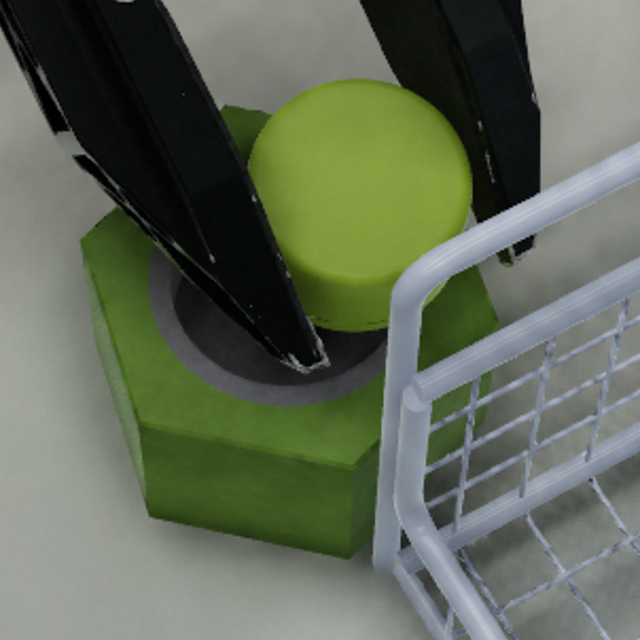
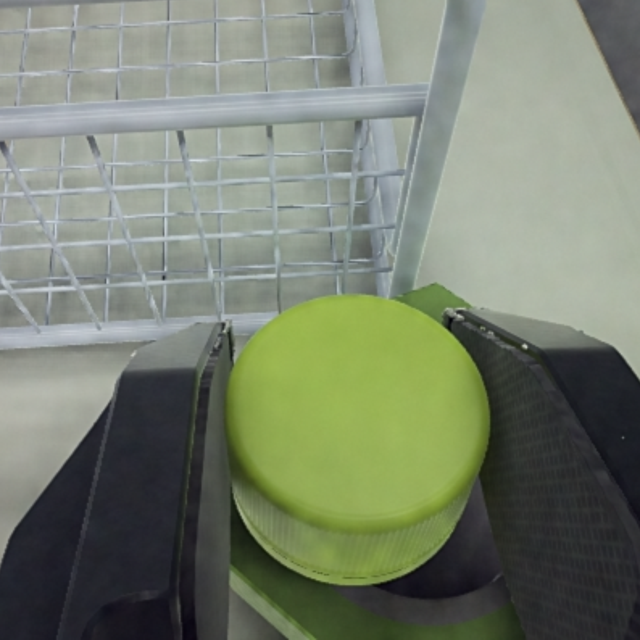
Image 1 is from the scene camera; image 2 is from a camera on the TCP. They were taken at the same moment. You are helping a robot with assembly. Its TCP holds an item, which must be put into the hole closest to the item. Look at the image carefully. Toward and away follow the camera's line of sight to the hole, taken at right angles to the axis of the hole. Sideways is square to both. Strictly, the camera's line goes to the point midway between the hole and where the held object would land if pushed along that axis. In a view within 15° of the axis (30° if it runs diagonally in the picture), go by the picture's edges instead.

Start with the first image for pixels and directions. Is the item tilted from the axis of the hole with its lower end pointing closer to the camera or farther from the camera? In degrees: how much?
farther, 7 deg
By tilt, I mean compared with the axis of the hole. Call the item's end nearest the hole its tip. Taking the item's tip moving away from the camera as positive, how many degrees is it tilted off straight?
7°
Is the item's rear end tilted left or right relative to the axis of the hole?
right
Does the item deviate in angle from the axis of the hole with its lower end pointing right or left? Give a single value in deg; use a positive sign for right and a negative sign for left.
-3
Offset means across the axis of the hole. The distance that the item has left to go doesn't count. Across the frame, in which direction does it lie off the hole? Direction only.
right
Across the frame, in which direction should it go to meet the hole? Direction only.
left
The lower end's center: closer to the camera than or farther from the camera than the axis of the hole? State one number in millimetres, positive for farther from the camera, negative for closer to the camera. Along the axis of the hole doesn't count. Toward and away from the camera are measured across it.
+5.2
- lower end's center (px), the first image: (350, 228)
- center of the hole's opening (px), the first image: (287, 279)
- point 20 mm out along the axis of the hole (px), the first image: (287, 207)
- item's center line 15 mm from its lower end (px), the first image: (358, 187)
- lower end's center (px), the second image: (347, 466)
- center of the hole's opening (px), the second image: (420, 471)
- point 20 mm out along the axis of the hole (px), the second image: (443, 422)
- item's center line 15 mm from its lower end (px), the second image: (354, 411)
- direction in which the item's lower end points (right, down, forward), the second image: [0.01, 0.58, 0.81]
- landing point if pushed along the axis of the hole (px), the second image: (346, 476)
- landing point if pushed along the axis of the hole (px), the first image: (349, 246)
